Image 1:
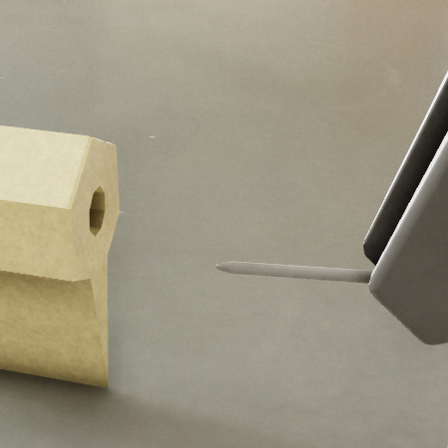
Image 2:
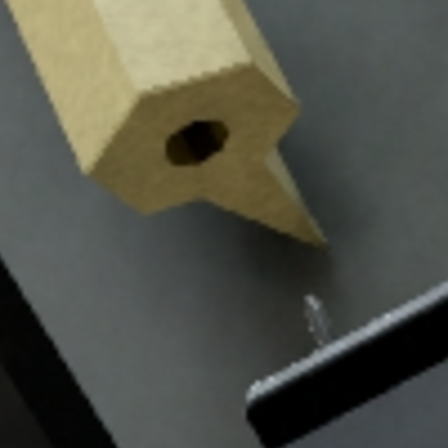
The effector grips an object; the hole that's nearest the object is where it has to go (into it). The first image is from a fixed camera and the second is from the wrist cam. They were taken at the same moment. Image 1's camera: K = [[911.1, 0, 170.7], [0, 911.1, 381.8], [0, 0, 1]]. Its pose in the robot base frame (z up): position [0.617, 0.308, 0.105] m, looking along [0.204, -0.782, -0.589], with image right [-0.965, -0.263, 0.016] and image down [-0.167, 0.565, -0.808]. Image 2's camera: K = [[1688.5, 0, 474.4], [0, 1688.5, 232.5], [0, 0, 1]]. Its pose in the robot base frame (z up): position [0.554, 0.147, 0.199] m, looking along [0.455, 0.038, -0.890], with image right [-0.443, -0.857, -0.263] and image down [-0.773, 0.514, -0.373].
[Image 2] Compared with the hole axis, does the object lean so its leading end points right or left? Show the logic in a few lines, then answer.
Leading end at (308, 295)
10 mm back along its center line: (338, 364)
If it were straight, that would be at (343, 366)
The difference has a component of 3.6 px left
At about 9.04 px/mm, that's 3.6 / 9.04 = 0.4 mm
Its rear end leans asin(0.4 / 10) = 2° that way, so its leading end points right
Final answer: right
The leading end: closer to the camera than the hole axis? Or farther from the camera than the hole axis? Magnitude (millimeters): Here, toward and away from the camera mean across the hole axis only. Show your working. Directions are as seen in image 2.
Image 2: leading end at (308, 295), hole at (196, 143)
Image 1: leading end at (216, 266), hole at (97, 211)
Let g be the gap along the axis, d the offset away from image 2's camera, and s the offset to the right in image 2
s ≈ 3.6 mm
In image 2 it looks 21.1 mm out along the axis: 0.83 g + 0.56 d - 0.01 s = 21.1
In image 1 it looks 6.5 mm across the axis (down is positive): 0.96 d - 0.29 s = 6.5
Solving: g = 20.2 mm, d = 7.9 mm
Final answer: farther, 7.9 mm
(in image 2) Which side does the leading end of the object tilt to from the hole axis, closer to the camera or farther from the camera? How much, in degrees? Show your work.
If it were straight, the object would be seen about 62° from end-on
It's seen about 57° from end-on
Its rear end leans 62 - 57 = 5° closer to the camera, so its leading end points farther from the camera
Final answer: farther, 5°
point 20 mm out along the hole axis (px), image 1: (214, 227)
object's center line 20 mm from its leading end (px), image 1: (335, 274)
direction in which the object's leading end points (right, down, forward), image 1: [-0.96, -0.10, 0.28]
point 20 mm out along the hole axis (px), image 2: (263, 279)
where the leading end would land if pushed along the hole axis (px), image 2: (241, 162)
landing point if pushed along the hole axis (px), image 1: (103, 250)
